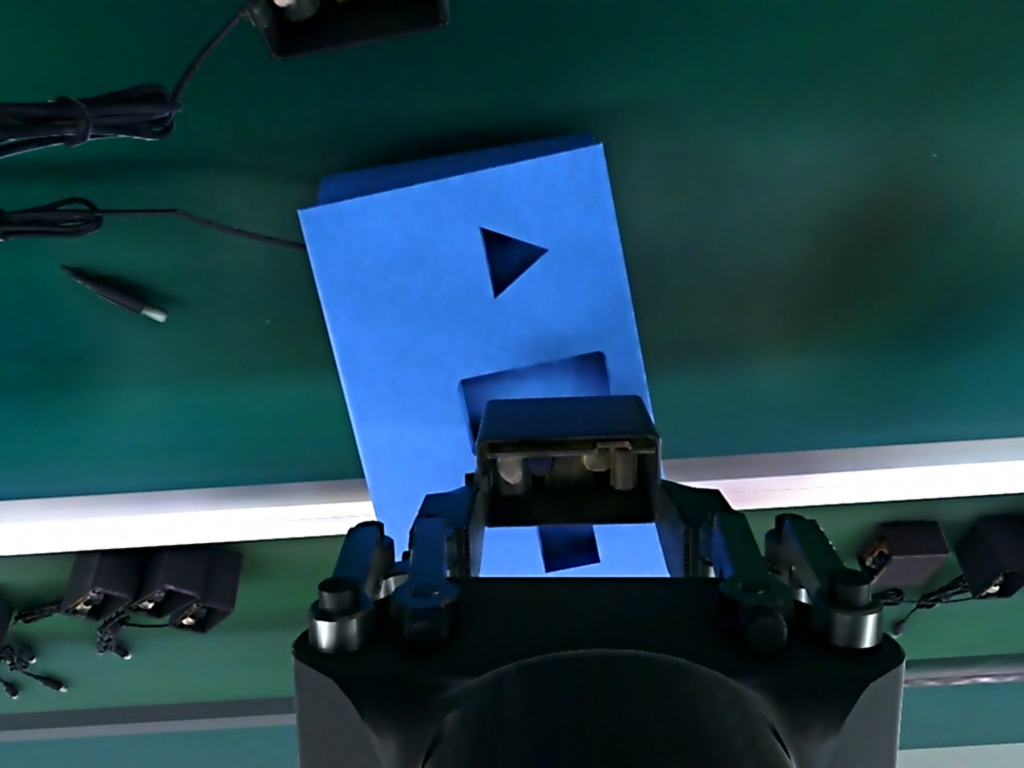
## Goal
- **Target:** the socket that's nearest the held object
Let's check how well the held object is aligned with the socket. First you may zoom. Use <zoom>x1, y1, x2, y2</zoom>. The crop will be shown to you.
<zoom>320, 230, 700, 610</zoom>
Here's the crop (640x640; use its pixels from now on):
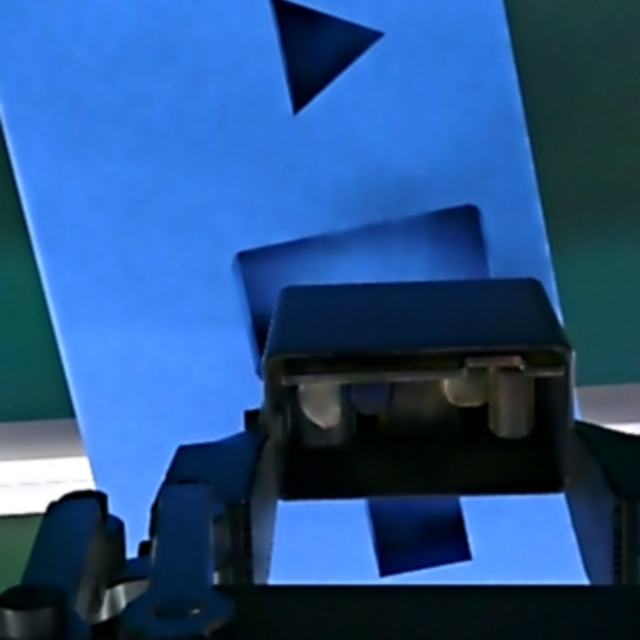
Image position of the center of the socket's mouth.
(367, 294)
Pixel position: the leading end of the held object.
(411, 346)
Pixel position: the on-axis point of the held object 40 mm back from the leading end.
(419, 424)
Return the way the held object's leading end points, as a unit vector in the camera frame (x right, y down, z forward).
[0.03, -0.25, 0.97]
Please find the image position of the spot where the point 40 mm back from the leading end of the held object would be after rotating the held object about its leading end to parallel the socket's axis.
(423, 409)
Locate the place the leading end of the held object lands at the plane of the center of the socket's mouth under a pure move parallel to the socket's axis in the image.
(407, 323)
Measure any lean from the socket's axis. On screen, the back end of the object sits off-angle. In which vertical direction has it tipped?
Down
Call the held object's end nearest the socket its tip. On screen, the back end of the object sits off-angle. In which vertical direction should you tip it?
Up
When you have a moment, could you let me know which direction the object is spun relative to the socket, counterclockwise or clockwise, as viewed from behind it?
Clockwise
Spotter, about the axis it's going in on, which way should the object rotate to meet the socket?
Counterclockwise
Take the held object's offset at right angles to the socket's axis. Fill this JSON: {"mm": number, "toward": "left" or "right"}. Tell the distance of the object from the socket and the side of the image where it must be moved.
{"mm": 7.9, "toward": "left"}
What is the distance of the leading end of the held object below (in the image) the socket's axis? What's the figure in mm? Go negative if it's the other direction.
6.0
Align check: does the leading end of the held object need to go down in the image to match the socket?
no
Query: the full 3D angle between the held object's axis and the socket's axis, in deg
4°
